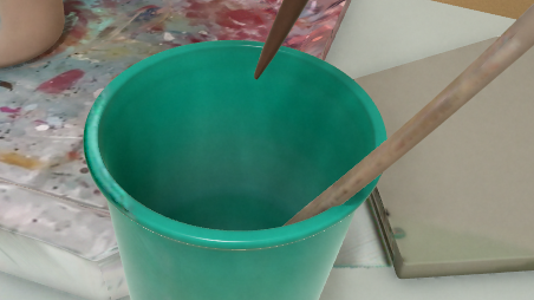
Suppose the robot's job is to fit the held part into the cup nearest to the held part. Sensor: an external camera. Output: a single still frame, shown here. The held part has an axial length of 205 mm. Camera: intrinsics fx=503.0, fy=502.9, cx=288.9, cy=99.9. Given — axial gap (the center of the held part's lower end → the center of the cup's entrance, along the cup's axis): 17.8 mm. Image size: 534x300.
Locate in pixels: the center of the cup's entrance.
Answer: x=241, y=117

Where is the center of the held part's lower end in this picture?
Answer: x=257, y=73

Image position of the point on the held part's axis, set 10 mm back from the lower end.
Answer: x=271, y=45

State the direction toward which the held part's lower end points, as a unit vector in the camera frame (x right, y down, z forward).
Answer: [-0.41, 0.68, 0.61]

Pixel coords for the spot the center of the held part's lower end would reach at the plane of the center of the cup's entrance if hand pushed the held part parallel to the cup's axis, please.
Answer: x=252, y=124

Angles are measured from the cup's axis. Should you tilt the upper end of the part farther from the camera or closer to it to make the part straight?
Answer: farther

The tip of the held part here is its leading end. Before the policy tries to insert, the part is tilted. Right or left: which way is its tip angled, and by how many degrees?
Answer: Left, 18 degrees

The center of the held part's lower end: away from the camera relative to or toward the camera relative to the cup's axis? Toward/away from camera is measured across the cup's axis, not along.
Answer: toward

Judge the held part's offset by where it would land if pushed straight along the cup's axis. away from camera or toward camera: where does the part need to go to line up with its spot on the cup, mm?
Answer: away from camera, 3.1 mm
